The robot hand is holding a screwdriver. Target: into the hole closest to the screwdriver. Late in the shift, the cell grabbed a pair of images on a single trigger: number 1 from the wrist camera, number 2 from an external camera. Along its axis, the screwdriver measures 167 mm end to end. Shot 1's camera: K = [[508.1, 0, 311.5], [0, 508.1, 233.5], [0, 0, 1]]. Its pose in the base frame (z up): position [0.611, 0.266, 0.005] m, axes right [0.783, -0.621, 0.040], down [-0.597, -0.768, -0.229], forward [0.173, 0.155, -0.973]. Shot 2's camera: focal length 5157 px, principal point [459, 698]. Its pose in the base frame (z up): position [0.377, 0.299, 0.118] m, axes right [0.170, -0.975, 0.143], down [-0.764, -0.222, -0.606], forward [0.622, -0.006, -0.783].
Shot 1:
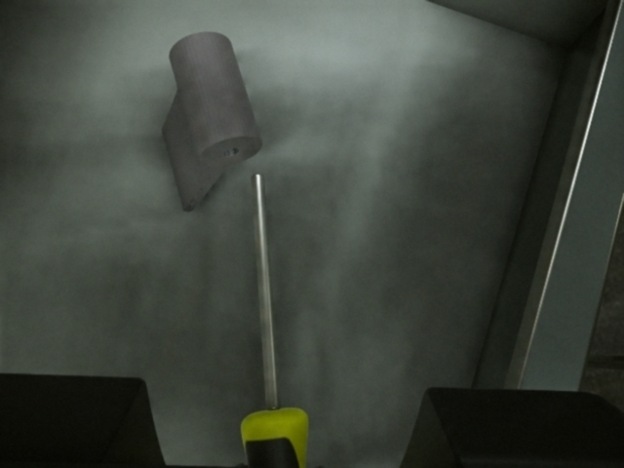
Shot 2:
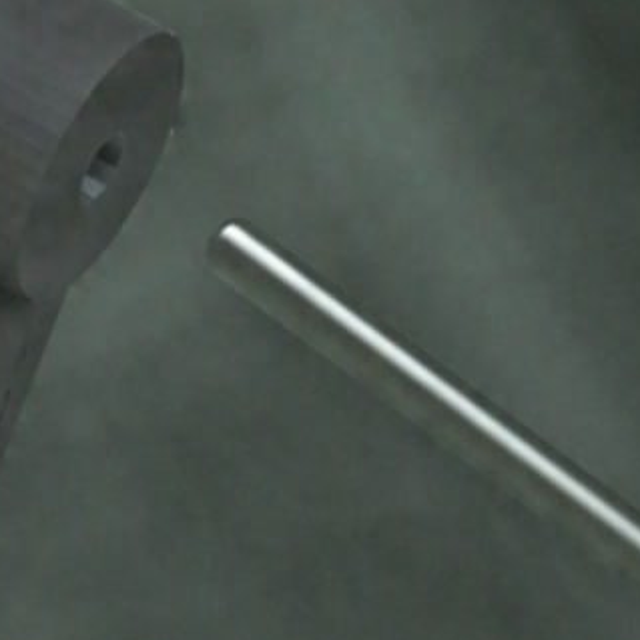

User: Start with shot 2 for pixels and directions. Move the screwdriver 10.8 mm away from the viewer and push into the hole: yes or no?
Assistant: No. That move goes the wrong way. Swing the screwdriver's tail end 7.0° toward the top of the picture and 10.2° away from the viewer, pivoting on its leading end. Shift the screwdriver 10.8 mm toward the viewer. Then slide it straight in.
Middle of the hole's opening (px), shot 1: [231, 152]
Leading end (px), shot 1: [257, 174]
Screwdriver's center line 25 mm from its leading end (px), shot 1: [262, 243]
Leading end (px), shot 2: [220, 239]
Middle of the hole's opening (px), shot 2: [102, 167]
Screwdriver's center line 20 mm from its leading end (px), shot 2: [416, 384]
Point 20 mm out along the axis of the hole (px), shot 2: [335, 294]
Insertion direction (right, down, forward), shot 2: [-0.85, -0.48, 0.21]
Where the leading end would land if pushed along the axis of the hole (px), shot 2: [140, 195]
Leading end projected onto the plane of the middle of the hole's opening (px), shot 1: [251, 156]
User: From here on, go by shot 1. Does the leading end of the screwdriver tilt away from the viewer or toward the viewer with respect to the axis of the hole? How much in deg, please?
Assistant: 3.5° away
